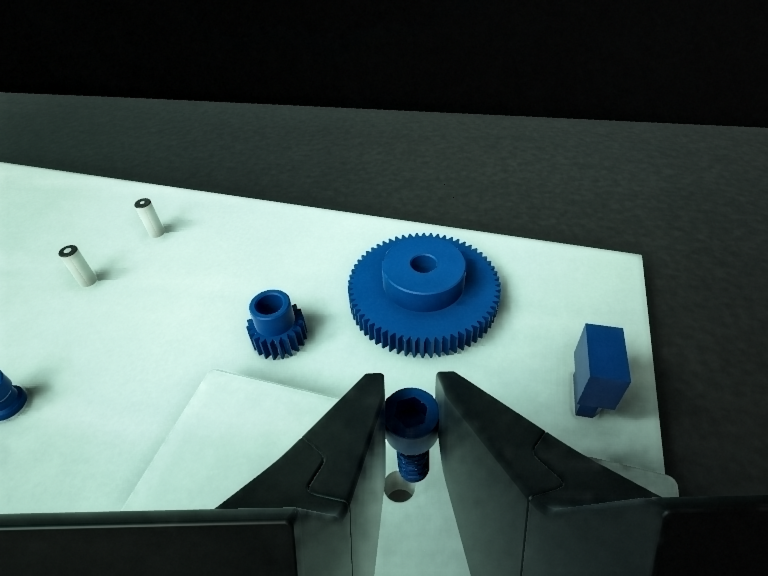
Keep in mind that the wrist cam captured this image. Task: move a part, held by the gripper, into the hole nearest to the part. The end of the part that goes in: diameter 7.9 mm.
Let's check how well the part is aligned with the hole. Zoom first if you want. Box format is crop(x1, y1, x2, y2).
crop(340, 390, 500, 550)
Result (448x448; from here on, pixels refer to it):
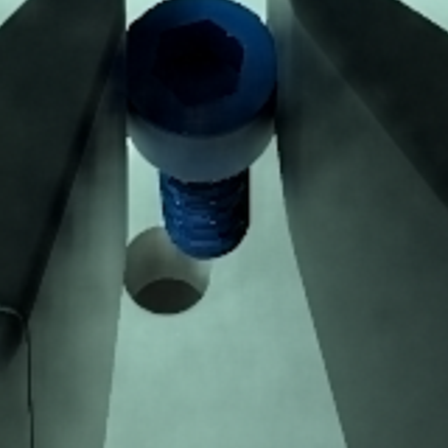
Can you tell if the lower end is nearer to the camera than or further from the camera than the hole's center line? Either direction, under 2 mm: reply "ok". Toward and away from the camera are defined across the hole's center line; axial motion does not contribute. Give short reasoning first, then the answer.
Lower end at x=206, y=216, hole at x=166, y=268
Gap along the axis ≈ 19.0 mm
Pushed straight in, it lands at x=206, y=297
Its miss has a component of 29.2 px nearer to the camera
Scale that way ≈ 9.95 px/mm
Offset = 29.2 / 9.95 = 2.9 mm
So: Nearer
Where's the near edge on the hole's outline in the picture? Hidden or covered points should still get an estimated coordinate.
x=166, y=313
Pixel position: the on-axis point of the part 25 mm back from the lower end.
x=199, y=78
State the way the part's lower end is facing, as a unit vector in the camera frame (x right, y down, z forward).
[0.07, 0.69, 0.72]
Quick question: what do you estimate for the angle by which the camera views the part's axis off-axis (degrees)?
24 deg
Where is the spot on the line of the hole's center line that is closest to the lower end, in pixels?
x=162, y=185
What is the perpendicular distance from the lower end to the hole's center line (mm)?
4.9 mm
